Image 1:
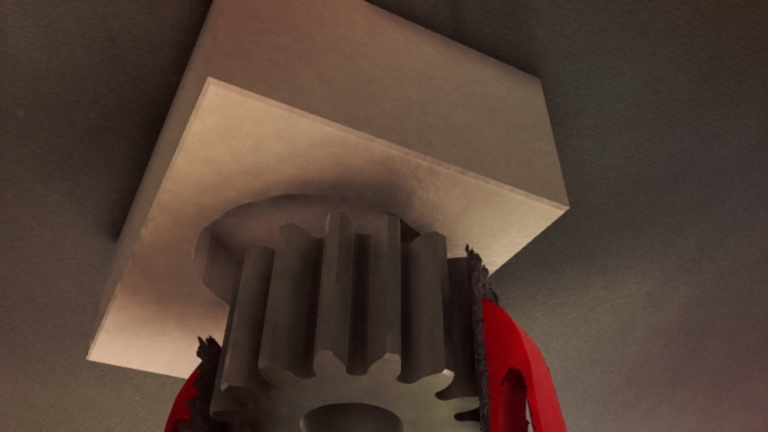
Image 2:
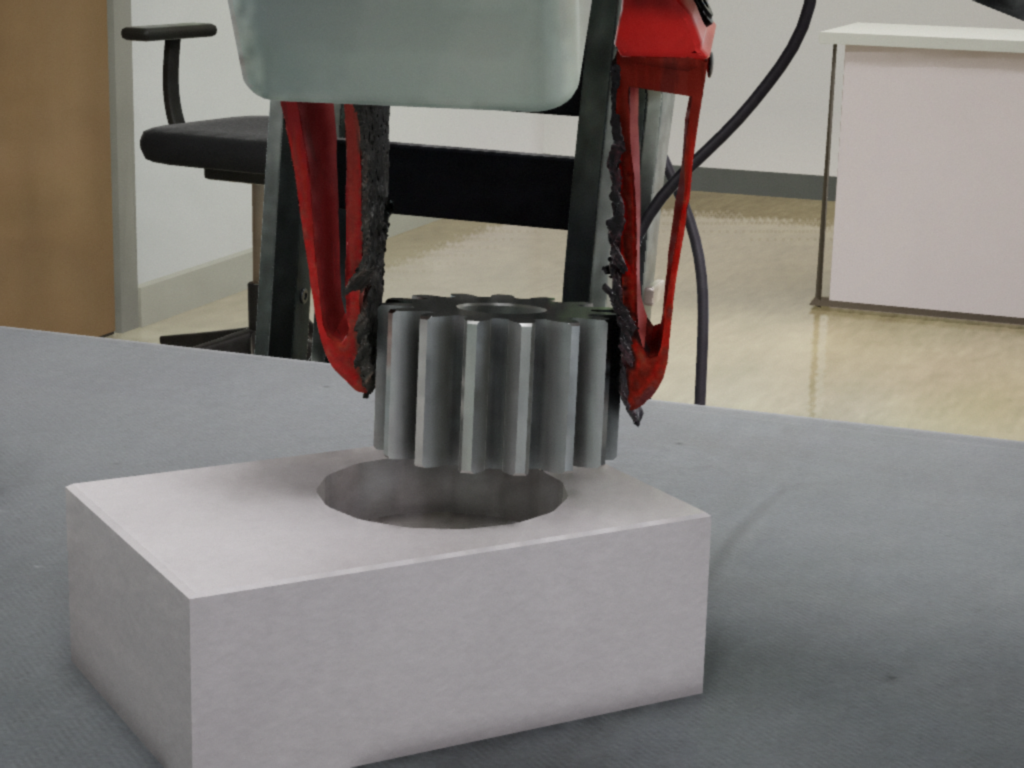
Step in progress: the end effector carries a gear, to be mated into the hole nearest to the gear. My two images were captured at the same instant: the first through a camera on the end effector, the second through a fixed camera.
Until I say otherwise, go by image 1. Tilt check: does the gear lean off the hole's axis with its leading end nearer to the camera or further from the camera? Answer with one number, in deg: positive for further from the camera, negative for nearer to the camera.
5
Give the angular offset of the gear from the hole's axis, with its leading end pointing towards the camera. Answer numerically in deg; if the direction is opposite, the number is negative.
-5
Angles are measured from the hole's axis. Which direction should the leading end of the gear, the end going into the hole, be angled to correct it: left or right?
left
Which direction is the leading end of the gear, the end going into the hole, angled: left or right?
right
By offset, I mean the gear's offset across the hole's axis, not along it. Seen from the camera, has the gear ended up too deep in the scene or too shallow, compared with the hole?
Too shallow
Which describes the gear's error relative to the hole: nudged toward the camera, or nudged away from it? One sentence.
It's nudged toward the camera.
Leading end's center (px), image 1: (358, 292)
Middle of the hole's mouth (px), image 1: (314, 268)
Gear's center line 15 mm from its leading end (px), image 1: (354, 368)
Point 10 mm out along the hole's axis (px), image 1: (311, 315)
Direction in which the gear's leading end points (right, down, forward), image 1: [0.01, -0.73, 0.68]
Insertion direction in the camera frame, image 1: [-0.02, -0.79, 0.61]
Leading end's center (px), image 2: (495, 451)
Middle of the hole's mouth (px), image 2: (442, 489)
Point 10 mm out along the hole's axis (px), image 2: (443, 435)
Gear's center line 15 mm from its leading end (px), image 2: (498, 366)
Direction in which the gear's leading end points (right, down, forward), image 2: [-0.04, 0.99, 0.15]
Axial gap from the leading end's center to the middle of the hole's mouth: 7.7 mm
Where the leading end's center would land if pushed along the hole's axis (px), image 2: (494, 493)
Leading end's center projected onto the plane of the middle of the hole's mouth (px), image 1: (358, 256)
